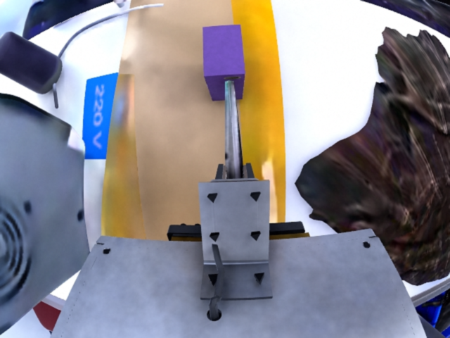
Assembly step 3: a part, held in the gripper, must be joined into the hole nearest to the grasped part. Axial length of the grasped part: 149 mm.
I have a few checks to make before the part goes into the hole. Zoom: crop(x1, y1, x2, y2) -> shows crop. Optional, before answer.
crop(180, 50, 280, 150)
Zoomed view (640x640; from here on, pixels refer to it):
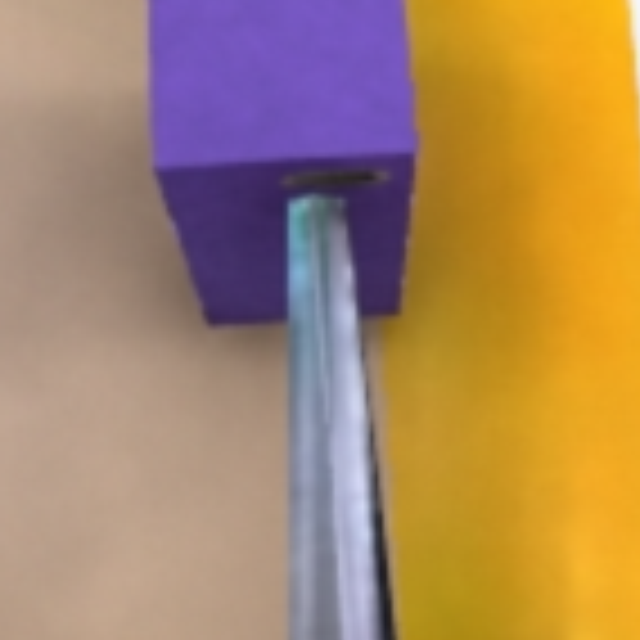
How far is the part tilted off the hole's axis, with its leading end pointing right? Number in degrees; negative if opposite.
0
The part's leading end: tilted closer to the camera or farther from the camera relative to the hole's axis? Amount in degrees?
Closer, 5 degrees
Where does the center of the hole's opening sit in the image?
[335, 178]
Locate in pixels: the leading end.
[316, 195]
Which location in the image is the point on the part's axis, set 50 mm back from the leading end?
[337, 558]
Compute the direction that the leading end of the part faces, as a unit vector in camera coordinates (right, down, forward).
[-0.05, -0.99, -0.09]
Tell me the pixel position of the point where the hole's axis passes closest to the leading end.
[336, 193]
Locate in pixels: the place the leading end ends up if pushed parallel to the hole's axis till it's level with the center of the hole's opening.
[315, 180]
